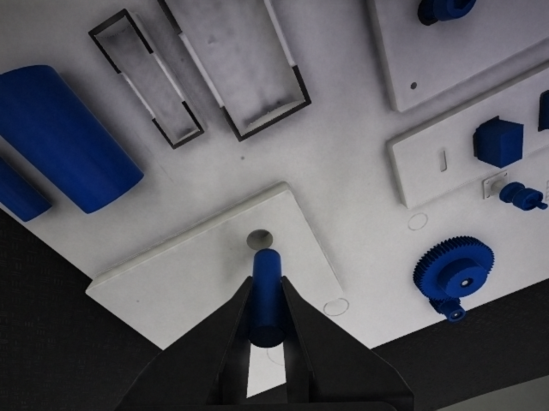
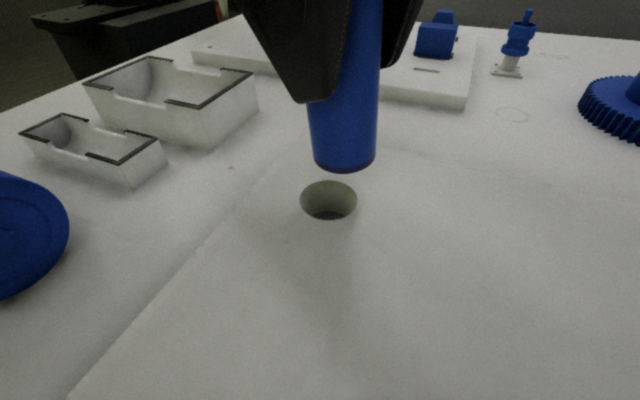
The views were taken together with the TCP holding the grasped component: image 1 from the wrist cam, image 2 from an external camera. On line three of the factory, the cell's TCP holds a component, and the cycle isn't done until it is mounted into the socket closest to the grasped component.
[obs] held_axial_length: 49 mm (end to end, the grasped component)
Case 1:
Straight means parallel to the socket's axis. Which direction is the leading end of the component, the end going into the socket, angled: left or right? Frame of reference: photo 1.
right
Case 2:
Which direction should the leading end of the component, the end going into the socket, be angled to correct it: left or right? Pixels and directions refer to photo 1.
left
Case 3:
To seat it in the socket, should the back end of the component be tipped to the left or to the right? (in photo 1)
right
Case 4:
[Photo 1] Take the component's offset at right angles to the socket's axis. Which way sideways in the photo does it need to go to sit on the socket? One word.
left
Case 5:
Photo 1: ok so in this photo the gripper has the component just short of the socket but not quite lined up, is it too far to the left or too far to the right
too far to the right
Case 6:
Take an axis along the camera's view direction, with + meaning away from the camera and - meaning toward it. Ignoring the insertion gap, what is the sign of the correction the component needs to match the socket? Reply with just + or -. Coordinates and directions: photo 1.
-
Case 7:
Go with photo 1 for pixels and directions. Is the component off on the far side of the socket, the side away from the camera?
Yes
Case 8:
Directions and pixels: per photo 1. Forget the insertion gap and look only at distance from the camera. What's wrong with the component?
Too far from the camera.
